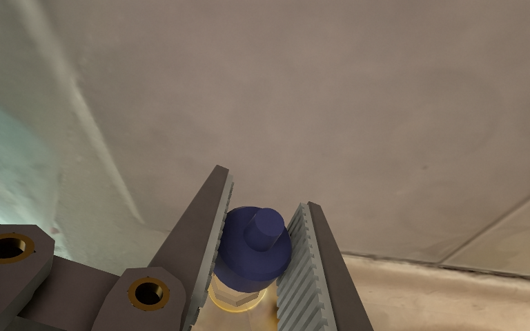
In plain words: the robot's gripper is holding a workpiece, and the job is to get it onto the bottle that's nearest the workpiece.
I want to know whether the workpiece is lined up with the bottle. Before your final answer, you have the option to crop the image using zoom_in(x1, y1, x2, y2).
zoom_in(190, 190, 330, 330)
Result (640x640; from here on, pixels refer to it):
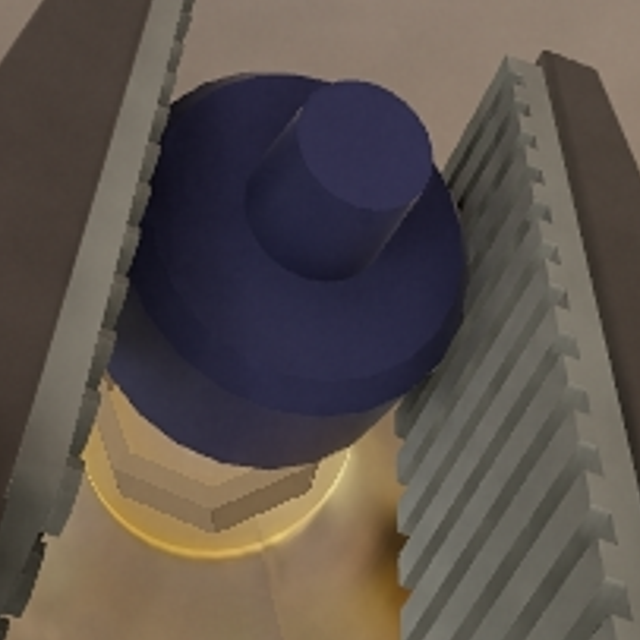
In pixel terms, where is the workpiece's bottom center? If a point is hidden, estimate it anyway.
(255, 291)
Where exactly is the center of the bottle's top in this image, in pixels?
(217, 367)
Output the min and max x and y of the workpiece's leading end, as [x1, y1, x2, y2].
[83, 138, 413, 470]
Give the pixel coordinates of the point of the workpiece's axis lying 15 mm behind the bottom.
(326, 195)
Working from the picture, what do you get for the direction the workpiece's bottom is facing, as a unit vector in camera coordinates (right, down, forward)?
[-0.35, 0.62, 0.70]
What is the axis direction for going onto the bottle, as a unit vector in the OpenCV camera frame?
[-0.06, 0.62, 0.78]
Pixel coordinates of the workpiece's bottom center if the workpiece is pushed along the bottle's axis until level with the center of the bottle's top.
(254, 325)
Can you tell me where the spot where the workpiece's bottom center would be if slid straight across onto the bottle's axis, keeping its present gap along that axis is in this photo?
(215, 336)
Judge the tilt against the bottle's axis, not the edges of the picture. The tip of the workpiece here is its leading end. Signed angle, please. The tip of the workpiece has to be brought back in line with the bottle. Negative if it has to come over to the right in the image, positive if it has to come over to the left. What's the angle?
-18°
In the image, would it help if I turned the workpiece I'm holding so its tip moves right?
Yes
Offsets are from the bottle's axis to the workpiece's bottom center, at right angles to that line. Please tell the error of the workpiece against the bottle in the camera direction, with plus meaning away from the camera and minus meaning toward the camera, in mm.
+3 mm
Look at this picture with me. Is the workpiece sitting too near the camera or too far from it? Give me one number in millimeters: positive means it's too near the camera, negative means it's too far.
-3 mm
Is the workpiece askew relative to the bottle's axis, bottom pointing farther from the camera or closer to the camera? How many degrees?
2° closer
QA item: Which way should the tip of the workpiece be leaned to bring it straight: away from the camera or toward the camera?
The tip should be leaned 2° away from the camera.
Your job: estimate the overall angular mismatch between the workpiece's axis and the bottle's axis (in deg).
18
